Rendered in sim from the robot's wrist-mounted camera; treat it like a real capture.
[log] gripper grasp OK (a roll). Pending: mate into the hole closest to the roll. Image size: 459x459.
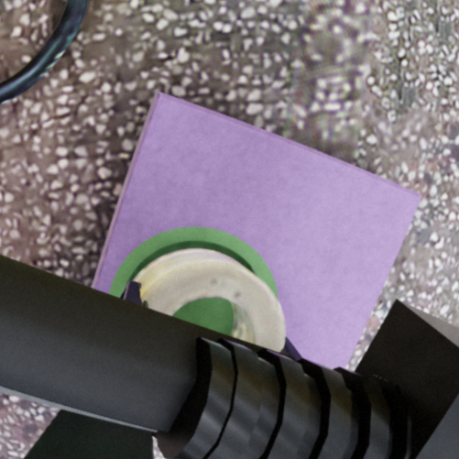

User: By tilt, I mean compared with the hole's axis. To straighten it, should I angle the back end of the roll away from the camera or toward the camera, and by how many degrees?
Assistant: Away from the camera, 2.2 degrees

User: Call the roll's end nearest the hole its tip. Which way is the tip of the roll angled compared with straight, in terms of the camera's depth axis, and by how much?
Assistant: Away from the camera, 2.2°

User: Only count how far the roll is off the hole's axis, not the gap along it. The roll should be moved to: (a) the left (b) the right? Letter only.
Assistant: b

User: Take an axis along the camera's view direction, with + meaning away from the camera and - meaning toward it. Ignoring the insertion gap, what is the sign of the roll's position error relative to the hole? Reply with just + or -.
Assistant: -

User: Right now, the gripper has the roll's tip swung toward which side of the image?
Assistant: Left

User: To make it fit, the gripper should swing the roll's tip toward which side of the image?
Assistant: Right

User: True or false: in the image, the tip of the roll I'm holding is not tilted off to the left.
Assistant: False
